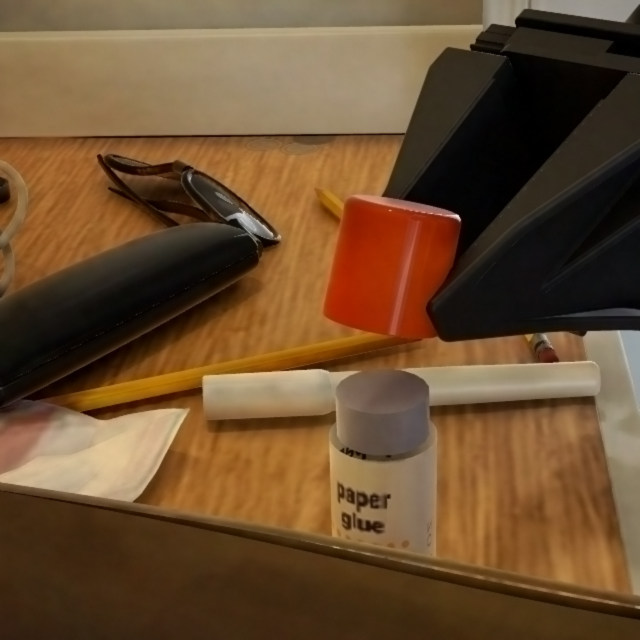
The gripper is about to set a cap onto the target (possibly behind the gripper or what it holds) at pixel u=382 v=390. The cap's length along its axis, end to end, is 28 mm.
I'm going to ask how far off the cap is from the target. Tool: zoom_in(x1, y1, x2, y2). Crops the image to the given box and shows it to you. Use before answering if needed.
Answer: zoom_in(250, 90, 590, 430)
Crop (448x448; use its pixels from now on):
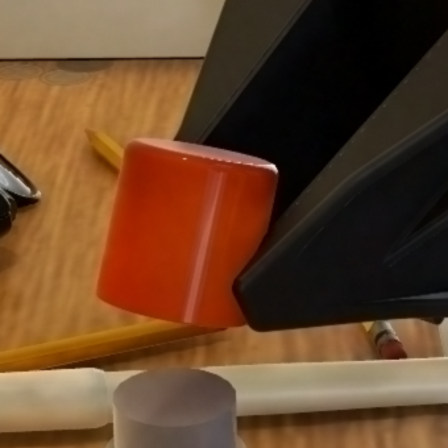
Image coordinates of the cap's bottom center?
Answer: (171, 308)
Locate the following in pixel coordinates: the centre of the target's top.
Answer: (174, 396)
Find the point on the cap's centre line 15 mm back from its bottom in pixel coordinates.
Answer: (187, 223)
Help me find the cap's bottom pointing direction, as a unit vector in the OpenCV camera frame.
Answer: [-0.17, 0.97, 0.17]
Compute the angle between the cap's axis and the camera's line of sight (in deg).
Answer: 80
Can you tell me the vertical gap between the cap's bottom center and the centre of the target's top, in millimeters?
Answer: 17.1
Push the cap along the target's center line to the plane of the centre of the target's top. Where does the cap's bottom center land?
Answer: (173, 395)
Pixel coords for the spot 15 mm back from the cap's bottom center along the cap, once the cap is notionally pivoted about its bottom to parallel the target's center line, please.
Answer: (170, 228)
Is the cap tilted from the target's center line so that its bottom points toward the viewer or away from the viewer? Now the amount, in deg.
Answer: 16° toward
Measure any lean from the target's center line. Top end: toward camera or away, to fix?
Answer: toward
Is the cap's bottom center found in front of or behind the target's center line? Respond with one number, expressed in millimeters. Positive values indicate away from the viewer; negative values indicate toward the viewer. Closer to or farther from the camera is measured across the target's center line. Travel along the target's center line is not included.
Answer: 0.1
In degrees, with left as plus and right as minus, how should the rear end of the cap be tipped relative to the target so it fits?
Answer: +12°
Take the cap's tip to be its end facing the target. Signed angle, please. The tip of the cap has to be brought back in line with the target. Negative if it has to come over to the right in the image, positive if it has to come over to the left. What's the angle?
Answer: -12°
